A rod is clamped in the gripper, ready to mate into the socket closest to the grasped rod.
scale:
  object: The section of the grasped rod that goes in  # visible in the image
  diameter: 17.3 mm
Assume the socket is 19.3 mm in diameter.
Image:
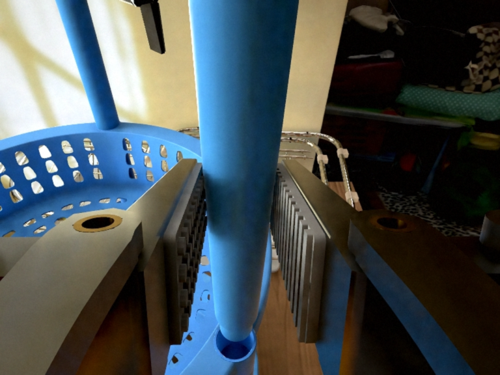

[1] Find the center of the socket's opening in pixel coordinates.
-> [235, 339]

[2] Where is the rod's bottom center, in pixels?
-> [236, 325]

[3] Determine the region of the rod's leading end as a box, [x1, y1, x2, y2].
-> [219, 309, 252, 342]

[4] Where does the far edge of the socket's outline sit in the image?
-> [234, 321]

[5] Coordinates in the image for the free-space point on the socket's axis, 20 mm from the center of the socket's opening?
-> [234, 321]

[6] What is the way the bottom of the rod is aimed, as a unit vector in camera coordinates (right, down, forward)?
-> [-0.04, 0.70, 0.72]

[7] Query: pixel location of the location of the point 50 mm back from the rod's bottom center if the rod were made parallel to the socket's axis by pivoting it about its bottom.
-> [235, 271]

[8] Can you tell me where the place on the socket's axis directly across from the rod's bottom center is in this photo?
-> [235, 336]

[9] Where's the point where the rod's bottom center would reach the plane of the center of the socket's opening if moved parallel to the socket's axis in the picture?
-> [236, 329]

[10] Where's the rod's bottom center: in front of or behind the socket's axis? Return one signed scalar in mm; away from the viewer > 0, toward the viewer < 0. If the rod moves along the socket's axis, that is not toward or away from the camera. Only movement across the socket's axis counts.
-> 5.7

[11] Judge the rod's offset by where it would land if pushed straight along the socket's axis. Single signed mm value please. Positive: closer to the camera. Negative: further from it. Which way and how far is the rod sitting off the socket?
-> -5.7

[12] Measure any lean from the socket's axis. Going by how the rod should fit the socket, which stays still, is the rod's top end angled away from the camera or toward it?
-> The top end is angled 3 degrees toward the camera.

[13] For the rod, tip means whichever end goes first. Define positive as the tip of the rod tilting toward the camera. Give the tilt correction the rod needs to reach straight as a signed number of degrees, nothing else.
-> 3
